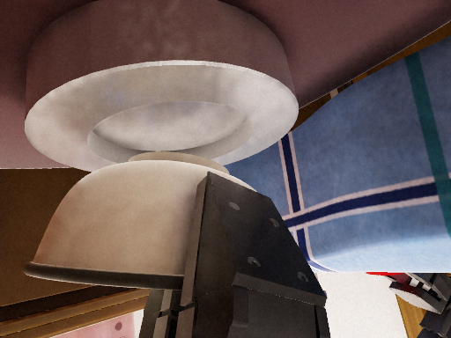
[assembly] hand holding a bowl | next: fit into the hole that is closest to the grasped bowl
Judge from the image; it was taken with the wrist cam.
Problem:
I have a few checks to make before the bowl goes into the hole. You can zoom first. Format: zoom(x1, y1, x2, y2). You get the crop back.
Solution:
zoom(20, 40, 290, 310)
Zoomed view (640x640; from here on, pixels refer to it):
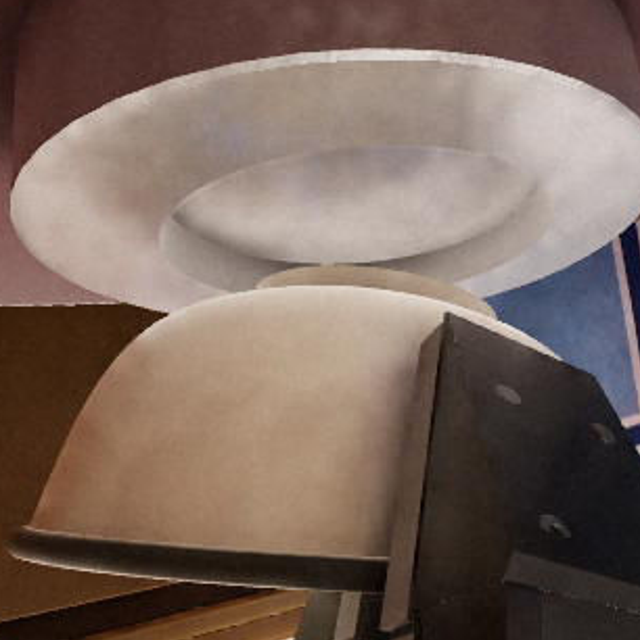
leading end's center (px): x=379, y=312
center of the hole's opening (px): x=370, y=243
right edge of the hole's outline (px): x=550, y=225
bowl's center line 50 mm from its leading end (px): x=347, y=559
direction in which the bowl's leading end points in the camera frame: [0.06, -0.94, 0.34]
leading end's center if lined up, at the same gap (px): x=378, y=310
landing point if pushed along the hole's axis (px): x=371, y=246
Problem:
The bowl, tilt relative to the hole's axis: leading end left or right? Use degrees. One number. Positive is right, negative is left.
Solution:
+13
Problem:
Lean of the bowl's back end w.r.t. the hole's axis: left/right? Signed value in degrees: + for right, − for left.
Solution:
-13
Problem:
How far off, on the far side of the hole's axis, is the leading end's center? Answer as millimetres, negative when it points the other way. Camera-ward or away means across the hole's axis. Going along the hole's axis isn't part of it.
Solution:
+1.8
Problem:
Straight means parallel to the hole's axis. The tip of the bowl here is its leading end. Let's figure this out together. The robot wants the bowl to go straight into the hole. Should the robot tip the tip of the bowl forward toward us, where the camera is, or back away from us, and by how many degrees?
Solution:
Forward toward us, 3 degrees.
